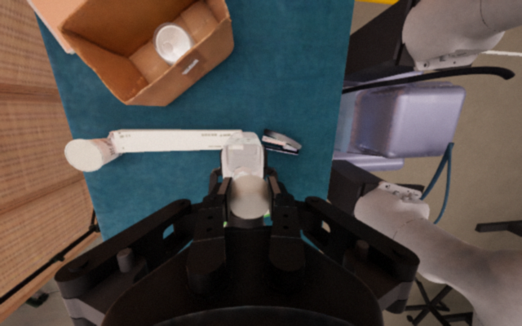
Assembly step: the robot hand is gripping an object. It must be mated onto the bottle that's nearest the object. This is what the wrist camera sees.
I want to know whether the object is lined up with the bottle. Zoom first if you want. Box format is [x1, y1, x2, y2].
[200, 130, 300, 230]
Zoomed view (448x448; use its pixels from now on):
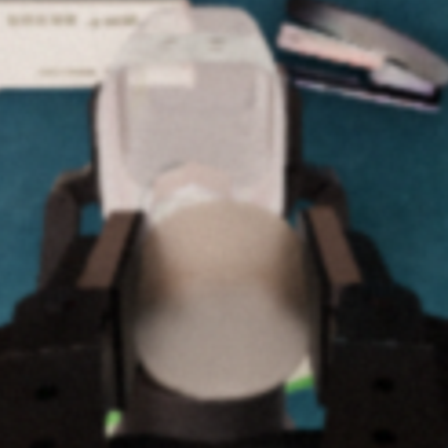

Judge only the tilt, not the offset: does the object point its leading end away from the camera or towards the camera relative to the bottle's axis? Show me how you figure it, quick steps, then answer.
Leading end at (223, 263)
20 mm back along its center line: (222, 342)
If it were straight, that would be at (224, 314)
The difference has a component of 31.7 px away from the camera
At about 5.14 px/mm, that's 31.7 / 5.14 = 6.2 mm
Its back end leans asin(6.2 / 20) = 18° that way, so its leading end points towards the camera
Answer: towards

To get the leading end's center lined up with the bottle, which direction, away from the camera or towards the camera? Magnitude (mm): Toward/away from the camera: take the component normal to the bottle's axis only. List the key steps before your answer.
Leading end at (223, 263), bottle at (193, 236)
Gap along the axis ≈ 32.5 mm
Pushed straight on, it lands at (221, 202)
Its miss has a component of 34.3 px towards the camera
Scale that way ≈ 3.93 px/mm
Offset = 34.3 / 3.93 = 8.7 mm
Answer: away, 8.7 mm

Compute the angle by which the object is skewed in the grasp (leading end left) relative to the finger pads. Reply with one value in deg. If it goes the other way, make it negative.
0

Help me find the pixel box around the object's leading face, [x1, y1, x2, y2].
[140, 198, 305, 320]

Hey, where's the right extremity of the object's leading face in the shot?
(304, 263)

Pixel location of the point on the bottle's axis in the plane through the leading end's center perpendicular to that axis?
(190, 303)

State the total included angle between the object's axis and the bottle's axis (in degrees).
18°
